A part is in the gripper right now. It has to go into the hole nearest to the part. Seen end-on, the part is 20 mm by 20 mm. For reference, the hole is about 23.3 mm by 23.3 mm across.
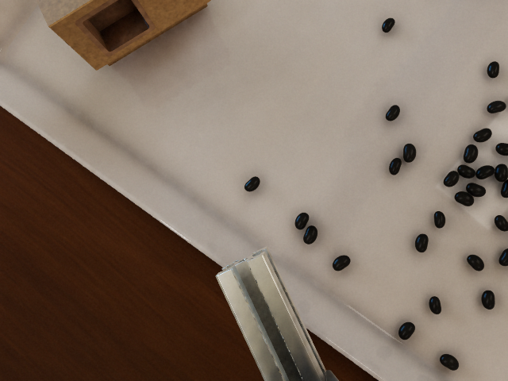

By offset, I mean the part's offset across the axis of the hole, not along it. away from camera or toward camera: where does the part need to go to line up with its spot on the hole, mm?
toward camera, 8 mm
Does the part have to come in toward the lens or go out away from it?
in
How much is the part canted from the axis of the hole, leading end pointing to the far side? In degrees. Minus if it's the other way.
-15
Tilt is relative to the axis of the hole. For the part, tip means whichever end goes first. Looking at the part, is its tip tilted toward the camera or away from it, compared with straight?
toward
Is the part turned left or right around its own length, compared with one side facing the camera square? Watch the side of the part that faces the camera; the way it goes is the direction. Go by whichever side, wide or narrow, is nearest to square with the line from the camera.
left
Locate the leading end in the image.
(242, 260)
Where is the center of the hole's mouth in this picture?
(117, 25)
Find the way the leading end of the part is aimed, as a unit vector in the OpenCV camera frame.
[-0.43, -0.90, 0.03]
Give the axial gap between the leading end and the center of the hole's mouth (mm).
120 mm
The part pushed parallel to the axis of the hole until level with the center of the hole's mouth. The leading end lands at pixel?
(124, 36)
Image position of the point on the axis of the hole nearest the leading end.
(240, 257)
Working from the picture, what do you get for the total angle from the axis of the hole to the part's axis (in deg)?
15°
